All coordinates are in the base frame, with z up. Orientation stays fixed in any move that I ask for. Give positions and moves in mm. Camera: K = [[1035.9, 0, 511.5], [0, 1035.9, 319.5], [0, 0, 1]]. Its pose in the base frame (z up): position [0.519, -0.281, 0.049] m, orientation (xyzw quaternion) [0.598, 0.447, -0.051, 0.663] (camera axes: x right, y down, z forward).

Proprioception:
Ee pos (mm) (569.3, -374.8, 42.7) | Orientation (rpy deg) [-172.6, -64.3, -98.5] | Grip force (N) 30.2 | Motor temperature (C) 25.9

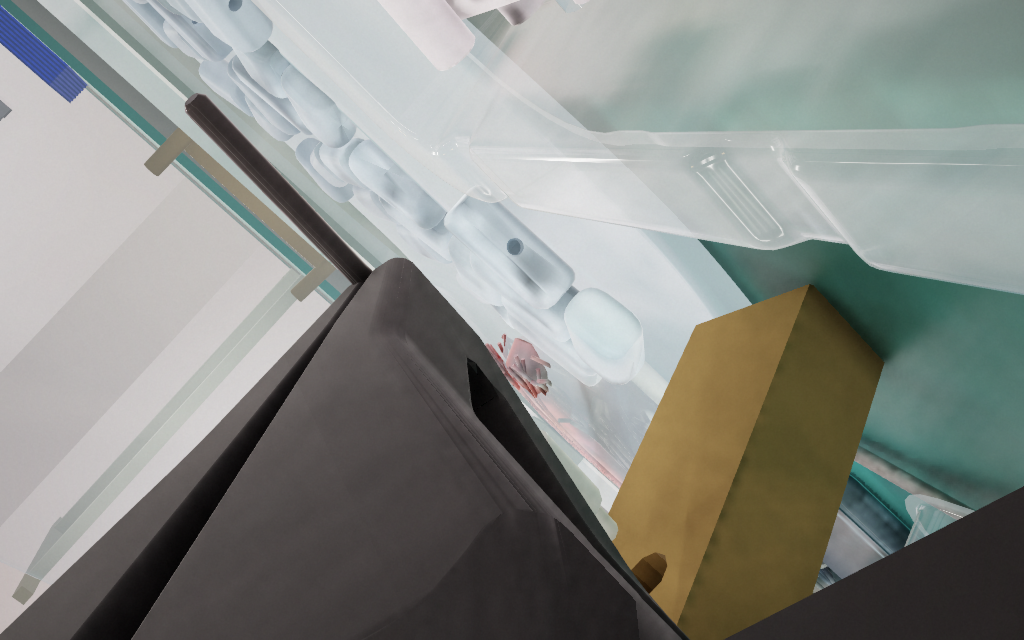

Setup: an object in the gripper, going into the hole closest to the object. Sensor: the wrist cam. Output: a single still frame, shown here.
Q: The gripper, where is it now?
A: (569.3, -374.8, 42.7)
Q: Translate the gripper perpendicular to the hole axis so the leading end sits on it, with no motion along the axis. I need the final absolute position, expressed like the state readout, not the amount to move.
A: (568.9, -373.3, 43.5)
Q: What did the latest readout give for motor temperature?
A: 25.9 C
